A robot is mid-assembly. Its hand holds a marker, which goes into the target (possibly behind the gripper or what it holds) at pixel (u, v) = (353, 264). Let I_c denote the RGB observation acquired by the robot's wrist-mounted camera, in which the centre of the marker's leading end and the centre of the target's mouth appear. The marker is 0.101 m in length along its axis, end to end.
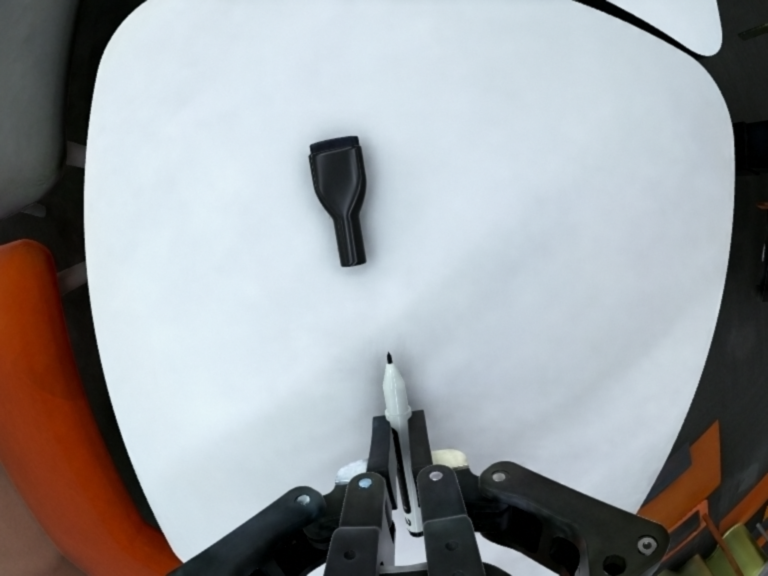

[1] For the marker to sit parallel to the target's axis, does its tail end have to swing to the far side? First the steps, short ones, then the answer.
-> Leading end at (388, 351)
50 mm back along its center line: (405, 457)
If it were straight, that would be at (404, 451)
The difference has a component of 5.8 px to the near side
At about 1.42 px/mm, that's 5.8 / 1.42 = 4.1 mm
Its tail end leans asin(4.1 / 50) = 5° that way, so its leading end points to the far side
Final answer: Yes

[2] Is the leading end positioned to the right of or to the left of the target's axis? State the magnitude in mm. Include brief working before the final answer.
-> Leading end at (388, 351), target at (353, 264)
Gap along the axis ≈ 33.8 mm
Pushed straight in, it lands at (374, 264)
Its miss has a component of 20.0 px right
Scale that way ≈ 2.73 px/mm
Offset = 20.0 / 2.73 = 7.3 mm
Final answer: Right, 7.3 mm

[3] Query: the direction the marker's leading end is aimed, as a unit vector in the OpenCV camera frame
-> [-0.16, -0.98, -0.14]

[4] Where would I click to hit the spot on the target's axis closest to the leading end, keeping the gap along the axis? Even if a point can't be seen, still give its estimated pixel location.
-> (368, 347)
